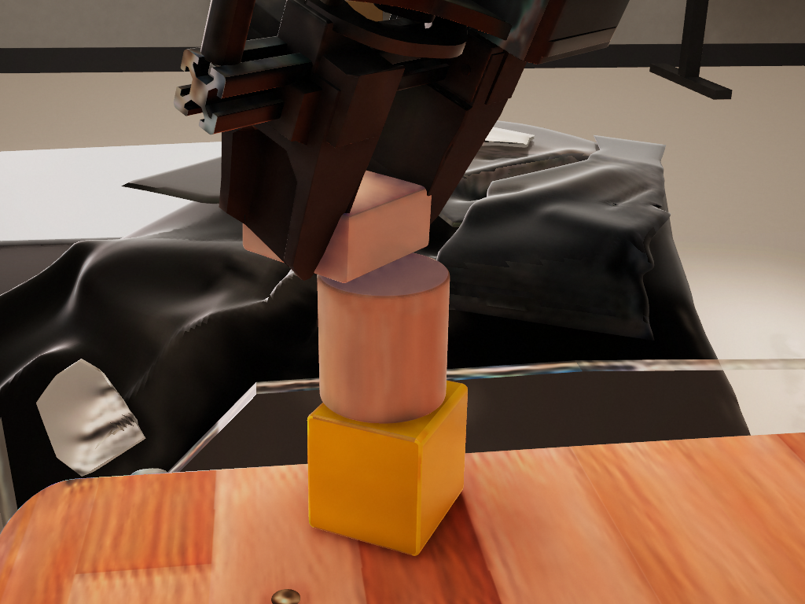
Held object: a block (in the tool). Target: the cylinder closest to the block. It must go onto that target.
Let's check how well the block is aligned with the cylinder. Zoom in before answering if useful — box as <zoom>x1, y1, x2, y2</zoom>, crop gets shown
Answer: <zoom>90, 80, 510, 500</zoom>
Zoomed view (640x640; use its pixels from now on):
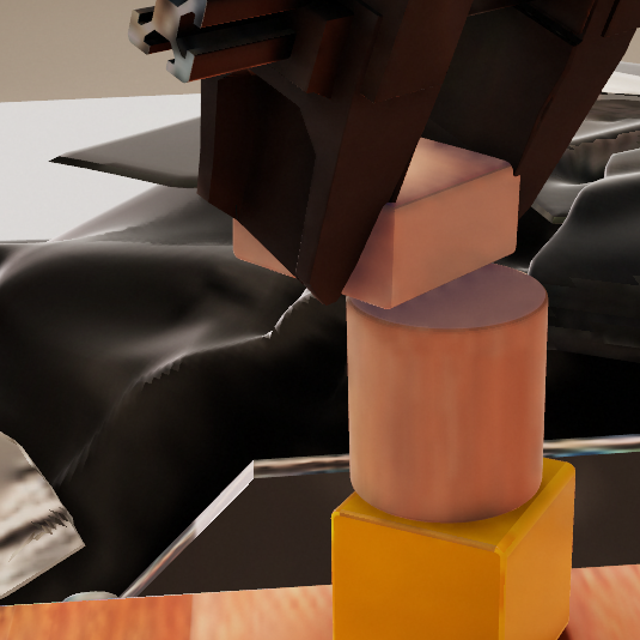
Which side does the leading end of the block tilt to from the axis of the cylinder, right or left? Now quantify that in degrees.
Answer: left, 2.3°
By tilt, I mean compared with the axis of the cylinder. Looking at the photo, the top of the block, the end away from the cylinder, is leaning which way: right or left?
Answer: right
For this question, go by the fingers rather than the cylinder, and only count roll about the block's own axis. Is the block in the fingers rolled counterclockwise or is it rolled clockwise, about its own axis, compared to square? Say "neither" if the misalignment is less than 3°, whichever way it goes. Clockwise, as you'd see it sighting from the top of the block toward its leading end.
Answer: neither
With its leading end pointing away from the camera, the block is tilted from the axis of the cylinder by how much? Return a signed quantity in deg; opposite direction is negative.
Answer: +1.4
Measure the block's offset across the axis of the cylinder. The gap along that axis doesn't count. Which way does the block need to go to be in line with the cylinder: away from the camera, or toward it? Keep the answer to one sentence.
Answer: It needs to go toward the camera.
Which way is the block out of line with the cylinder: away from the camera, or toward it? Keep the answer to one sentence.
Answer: It is out of line away from the camera.
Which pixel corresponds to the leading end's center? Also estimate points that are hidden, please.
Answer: [375, 256]
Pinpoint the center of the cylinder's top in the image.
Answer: [447, 291]
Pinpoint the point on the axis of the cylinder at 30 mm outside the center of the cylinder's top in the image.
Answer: [448, 84]
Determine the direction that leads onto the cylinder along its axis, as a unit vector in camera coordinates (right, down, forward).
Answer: [-0.01, 0.92, 0.38]
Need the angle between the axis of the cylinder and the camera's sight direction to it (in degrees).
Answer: 69.3°
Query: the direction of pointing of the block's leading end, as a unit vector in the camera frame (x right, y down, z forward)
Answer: [-0.05, 0.91, 0.40]
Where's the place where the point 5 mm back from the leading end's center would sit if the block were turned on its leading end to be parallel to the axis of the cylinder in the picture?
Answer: [375, 223]
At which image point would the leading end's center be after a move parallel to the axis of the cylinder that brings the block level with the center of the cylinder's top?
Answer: [376, 280]
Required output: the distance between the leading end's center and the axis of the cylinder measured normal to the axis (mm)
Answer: 11.2 mm
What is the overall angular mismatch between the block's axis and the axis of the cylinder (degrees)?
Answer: 2.7°
